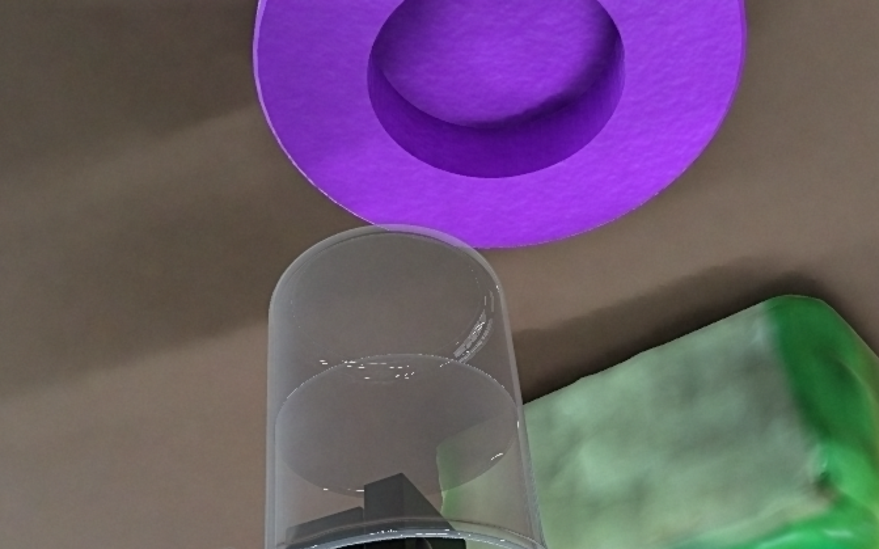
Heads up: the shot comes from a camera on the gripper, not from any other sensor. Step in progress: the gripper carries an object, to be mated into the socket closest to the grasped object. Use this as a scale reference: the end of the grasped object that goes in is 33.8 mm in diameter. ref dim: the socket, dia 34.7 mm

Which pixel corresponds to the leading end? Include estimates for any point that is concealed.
[386, 298]
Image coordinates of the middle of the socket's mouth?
[495, 81]
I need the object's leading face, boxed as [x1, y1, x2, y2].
[275, 216, 496, 369]
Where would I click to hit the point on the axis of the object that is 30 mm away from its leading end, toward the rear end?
[398, 470]
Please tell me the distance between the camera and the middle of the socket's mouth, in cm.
15.9 cm
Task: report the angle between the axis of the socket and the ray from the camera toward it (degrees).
38°
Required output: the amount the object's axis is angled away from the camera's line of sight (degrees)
47°
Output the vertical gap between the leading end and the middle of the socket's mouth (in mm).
17.5 mm
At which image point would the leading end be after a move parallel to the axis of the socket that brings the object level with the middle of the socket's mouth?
[391, 212]
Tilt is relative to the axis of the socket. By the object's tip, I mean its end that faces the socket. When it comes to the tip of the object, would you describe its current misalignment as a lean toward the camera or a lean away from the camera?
Away
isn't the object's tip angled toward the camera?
no
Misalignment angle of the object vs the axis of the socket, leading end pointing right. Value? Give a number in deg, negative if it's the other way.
-5
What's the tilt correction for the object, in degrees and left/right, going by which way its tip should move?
5° right
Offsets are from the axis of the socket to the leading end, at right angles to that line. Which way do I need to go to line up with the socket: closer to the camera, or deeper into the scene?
Closer to the camera.
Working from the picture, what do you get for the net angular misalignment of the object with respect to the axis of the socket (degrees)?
5°
